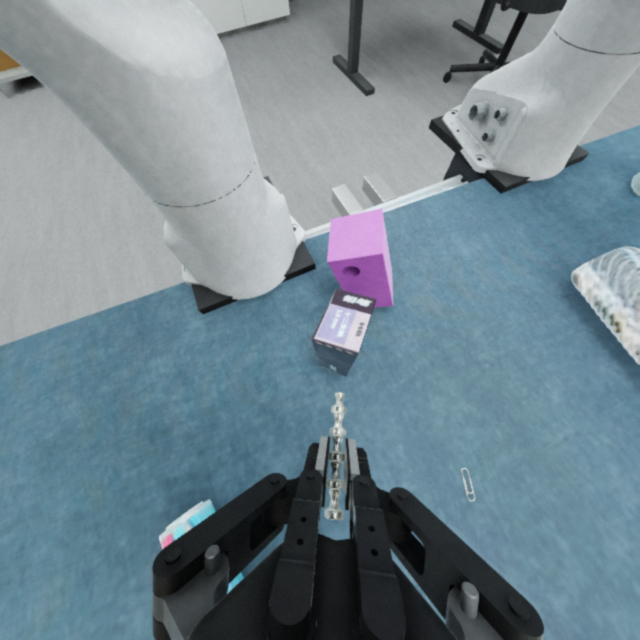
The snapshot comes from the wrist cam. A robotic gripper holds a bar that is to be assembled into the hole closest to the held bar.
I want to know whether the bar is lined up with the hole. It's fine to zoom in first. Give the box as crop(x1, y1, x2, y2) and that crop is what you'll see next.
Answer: crop(130, 210, 450, 530)
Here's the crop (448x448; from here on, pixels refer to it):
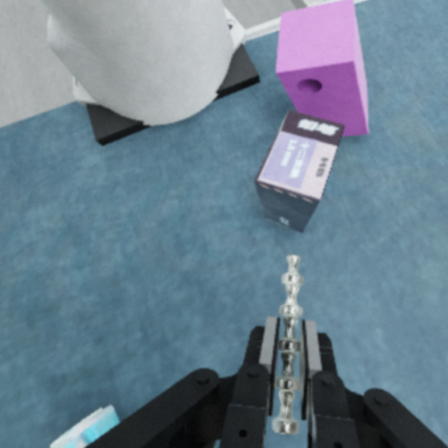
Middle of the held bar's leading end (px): [293, 255]
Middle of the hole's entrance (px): [309, 86]
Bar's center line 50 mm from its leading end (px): [288, 356]
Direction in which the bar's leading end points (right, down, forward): [0.09, -0.85, 0.52]
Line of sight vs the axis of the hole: 56°
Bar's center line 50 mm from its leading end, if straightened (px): [288, 355]
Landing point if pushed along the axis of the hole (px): [302, 81]
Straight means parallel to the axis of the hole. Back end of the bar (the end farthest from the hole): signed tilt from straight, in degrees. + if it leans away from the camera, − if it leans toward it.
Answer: -9°
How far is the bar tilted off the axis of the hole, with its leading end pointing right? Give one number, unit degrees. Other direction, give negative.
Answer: 0
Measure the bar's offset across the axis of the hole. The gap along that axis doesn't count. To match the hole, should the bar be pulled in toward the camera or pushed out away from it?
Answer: Pushed out
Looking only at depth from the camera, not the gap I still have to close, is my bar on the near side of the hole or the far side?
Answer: It's on the near side.
